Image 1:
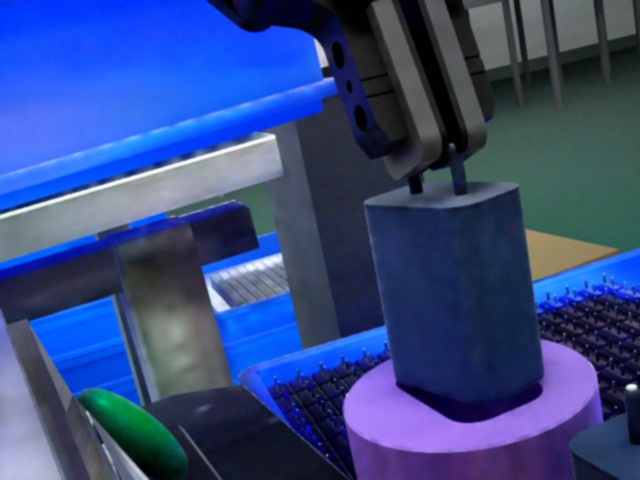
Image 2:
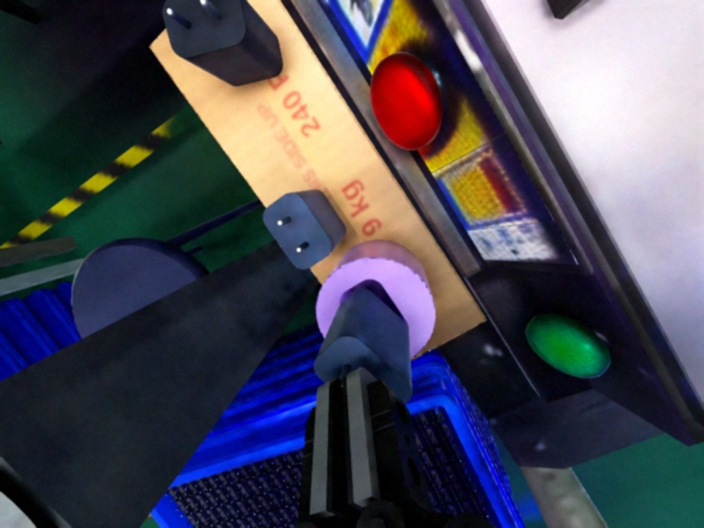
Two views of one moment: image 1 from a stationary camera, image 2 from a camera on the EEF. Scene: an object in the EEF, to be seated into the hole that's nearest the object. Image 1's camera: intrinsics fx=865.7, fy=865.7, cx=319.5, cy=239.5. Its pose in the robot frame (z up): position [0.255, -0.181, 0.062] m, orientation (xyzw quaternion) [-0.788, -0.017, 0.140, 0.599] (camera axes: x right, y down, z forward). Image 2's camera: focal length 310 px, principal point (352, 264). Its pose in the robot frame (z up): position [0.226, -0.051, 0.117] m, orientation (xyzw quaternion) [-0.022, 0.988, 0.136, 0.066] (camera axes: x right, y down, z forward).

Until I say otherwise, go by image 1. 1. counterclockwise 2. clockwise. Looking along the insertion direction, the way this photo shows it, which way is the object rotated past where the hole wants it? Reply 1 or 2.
1
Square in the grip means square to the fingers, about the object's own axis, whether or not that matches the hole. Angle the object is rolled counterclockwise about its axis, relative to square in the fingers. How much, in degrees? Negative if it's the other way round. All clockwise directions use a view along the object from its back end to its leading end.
+16
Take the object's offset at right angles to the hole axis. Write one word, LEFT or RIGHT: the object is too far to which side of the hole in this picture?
RIGHT
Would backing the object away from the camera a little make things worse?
Yes
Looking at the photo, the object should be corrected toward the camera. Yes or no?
Yes
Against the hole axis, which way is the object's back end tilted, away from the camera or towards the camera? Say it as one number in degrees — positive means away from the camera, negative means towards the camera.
+2
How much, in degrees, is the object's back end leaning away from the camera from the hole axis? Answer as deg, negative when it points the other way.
+2
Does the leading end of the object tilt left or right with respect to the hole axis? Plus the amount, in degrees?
Left, 1°
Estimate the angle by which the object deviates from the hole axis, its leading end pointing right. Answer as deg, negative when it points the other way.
-1
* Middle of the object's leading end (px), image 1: (467, 377)
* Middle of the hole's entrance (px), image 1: (465, 385)
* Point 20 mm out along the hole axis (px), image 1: (452, 310)
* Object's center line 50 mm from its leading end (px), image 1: (436, 184)
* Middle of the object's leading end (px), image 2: (372, 320)
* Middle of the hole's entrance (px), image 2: (374, 315)
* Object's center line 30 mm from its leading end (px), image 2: (366, 353)
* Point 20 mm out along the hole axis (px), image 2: (371, 334)
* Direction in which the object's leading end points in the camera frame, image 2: [0.15, -0.30, 0.94]
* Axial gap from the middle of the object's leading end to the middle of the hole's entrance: 0.7 mm
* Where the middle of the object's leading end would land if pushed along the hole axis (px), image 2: (372, 320)
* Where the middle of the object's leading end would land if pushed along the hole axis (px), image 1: (468, 380)
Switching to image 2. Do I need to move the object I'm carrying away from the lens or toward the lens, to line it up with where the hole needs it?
I need to move it toward the lens.
